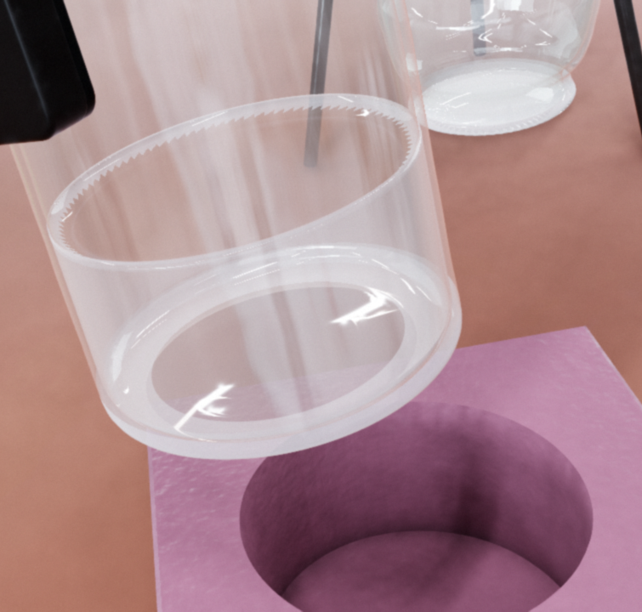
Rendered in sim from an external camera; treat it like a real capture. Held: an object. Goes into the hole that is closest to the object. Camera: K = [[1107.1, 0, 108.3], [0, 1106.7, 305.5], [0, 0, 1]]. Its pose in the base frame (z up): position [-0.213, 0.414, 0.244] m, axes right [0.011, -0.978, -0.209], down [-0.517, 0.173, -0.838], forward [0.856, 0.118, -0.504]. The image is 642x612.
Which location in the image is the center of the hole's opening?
[408, 505]
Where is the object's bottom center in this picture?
[277, 356]
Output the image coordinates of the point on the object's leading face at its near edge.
[280, 462]
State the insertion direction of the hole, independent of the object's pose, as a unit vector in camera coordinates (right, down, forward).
[0.21, 0.84, 0.50]
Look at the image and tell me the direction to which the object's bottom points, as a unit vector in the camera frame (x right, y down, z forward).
[0.29, 0.86, 0.43]
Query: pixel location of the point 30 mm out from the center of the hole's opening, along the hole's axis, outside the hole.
[393, 350]
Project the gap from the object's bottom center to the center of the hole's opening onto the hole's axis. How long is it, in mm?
32 mm
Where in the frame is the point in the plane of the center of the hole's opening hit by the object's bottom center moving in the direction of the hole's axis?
[303, 519]
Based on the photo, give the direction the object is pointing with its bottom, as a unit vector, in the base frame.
[-0.07, -0.09, -0.99]
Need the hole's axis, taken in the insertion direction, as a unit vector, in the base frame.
[0.00, 0.00, -1.00]
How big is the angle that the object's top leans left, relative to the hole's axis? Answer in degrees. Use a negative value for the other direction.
+5
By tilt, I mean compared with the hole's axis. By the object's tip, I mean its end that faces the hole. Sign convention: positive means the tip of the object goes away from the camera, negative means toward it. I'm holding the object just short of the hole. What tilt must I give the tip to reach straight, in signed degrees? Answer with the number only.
4
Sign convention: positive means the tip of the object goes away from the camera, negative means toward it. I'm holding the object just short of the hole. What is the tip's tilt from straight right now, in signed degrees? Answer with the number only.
-4
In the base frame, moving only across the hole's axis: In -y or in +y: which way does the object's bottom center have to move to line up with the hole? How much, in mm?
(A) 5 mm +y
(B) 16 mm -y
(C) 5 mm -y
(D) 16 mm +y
B
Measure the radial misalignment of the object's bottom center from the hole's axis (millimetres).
16 mm
